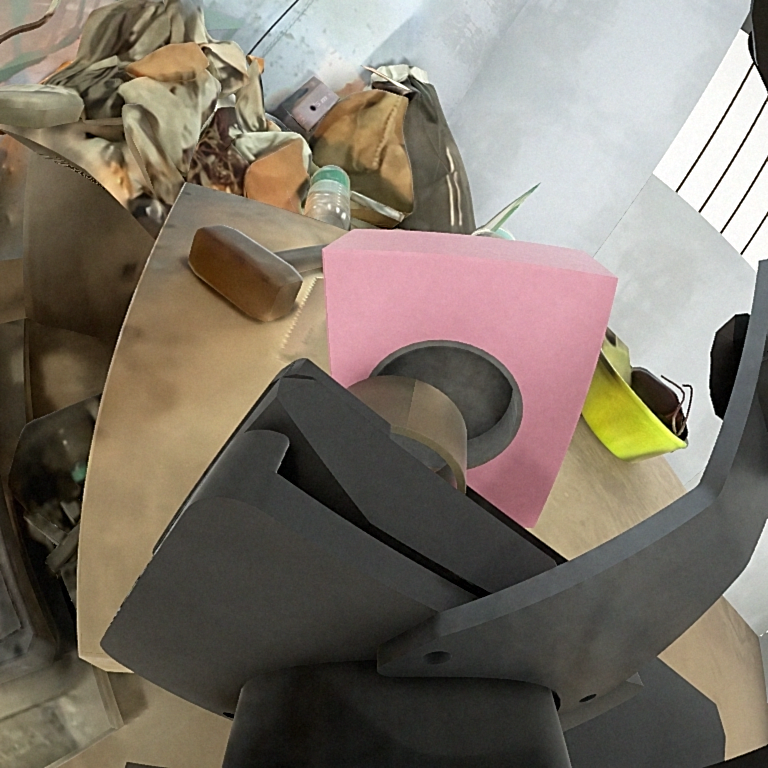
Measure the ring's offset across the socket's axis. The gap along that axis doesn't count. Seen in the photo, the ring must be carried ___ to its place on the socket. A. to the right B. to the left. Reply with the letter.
A

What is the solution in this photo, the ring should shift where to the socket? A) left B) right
B

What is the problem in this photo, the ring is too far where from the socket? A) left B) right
A

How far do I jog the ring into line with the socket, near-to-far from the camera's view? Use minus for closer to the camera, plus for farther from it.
-12.1 mm

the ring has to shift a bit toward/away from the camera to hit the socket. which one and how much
toward, 12.1 mm

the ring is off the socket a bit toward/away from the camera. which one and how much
away, 12.1 mm
